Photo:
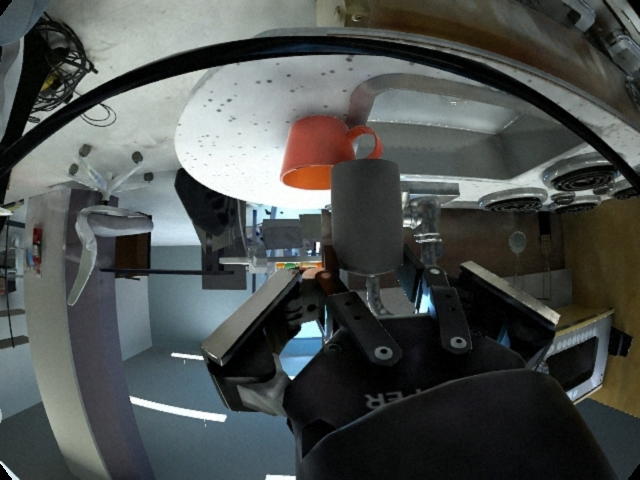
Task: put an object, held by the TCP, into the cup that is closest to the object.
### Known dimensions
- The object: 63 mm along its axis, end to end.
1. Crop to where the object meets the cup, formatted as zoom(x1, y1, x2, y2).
zoom(210, 50, 510, 350)
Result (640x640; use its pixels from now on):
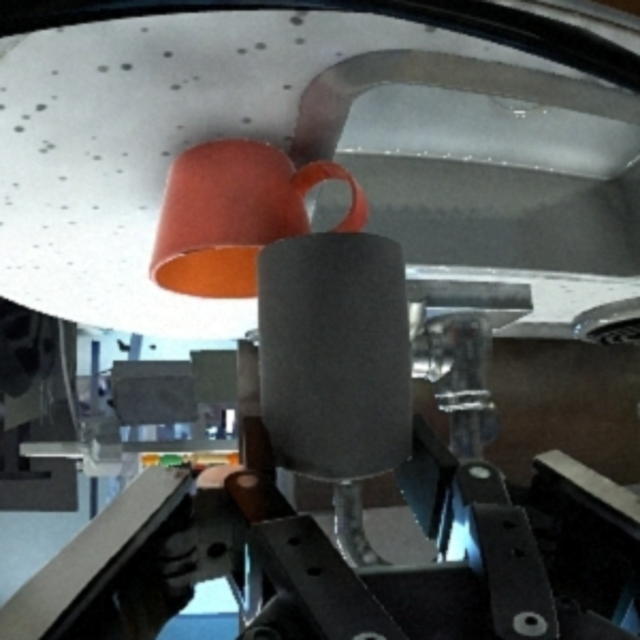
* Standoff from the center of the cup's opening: 3.4 mm
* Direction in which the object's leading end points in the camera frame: [-0.03, -1.00, 0.03]
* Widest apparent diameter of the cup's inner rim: 159 px
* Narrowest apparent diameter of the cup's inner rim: 50 px
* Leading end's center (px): x=329, y=254
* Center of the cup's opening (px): x=235, y=276
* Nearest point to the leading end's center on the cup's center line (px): x=235, y=286
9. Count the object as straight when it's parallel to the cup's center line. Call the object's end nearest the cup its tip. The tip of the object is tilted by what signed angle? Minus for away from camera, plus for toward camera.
+4.0°
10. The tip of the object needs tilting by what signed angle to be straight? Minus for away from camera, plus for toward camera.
-4.0°
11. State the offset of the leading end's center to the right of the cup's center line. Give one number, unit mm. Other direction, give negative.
29.9
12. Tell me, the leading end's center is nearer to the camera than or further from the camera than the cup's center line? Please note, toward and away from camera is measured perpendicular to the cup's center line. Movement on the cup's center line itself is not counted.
Nearer
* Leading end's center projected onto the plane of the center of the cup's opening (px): x=328, y=243
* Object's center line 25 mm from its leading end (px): x=334, y=339
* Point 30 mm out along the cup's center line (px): x=237, y=363
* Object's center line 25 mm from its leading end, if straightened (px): x=335, y=337
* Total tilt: 4.0 degrees
